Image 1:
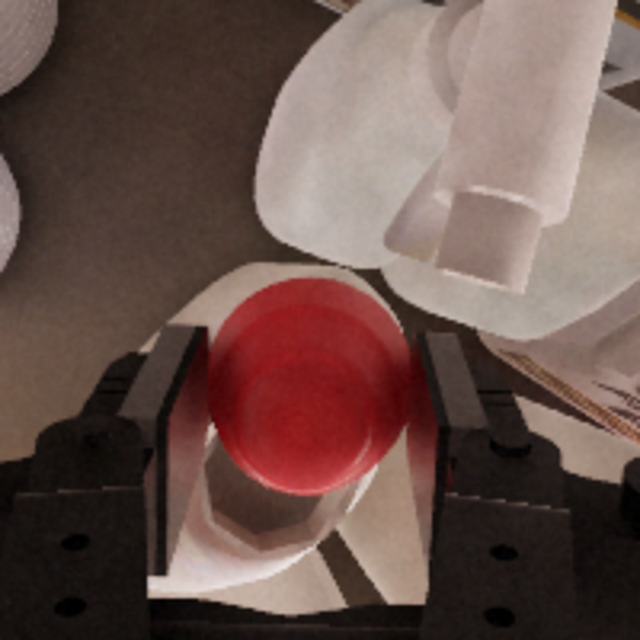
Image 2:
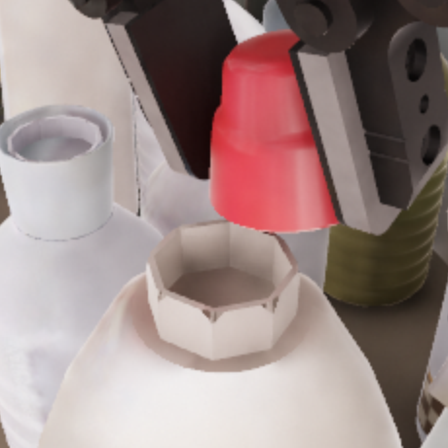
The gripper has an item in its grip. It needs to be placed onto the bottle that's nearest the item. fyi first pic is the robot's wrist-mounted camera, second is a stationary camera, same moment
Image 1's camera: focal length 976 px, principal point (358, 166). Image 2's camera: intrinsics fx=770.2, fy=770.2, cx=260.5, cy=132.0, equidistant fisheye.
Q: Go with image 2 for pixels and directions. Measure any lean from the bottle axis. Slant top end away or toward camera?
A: toward
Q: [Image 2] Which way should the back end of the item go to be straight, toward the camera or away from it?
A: Toward the camera, by 3°.
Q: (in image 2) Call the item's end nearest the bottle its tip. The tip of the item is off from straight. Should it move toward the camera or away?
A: away
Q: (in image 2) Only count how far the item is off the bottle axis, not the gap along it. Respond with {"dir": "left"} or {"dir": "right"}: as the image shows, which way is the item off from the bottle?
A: {"dir": "right"}
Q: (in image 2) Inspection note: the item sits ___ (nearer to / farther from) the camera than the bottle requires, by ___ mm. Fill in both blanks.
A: Farther from, 11.8 mm
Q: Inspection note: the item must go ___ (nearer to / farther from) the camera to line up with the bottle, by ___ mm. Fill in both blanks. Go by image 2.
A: Nearer to, 11.8 mm
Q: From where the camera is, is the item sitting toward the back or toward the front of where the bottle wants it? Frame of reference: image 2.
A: back
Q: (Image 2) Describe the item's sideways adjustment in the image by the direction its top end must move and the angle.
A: Right, 10°
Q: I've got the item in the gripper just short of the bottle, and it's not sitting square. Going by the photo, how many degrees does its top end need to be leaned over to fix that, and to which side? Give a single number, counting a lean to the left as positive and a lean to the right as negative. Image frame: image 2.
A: -10°
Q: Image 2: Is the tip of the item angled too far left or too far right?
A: Too far right
